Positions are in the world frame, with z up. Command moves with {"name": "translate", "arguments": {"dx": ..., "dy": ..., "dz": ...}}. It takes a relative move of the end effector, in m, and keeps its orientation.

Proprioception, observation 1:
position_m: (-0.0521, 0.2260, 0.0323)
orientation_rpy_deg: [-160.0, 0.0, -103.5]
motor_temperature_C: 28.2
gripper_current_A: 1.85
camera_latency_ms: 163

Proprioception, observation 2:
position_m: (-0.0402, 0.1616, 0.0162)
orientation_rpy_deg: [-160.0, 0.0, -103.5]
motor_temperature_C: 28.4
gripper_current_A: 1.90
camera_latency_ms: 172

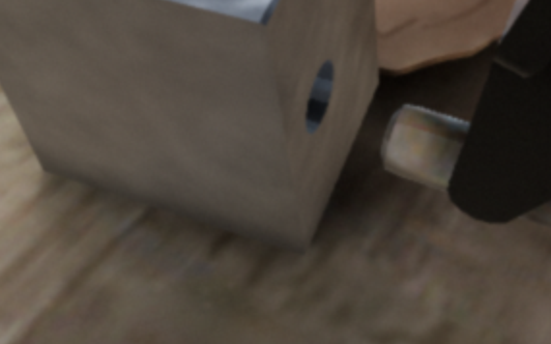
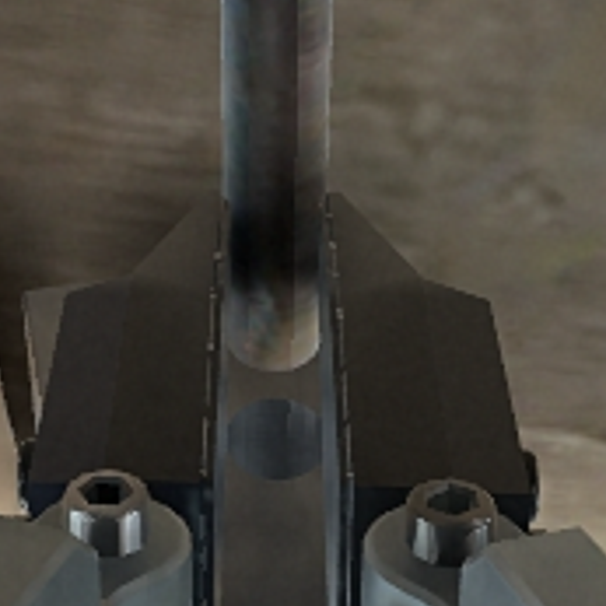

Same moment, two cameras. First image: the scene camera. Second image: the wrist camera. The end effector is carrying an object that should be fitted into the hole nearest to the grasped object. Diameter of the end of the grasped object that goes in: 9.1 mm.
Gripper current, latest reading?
1.90 A

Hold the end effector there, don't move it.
{"name": "translate", "arguments": {"dx": 0.0000, "dy": 0.0000, "dz": 0.0000}}

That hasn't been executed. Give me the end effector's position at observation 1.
(-0.0521, 0.2260, 0.0323)
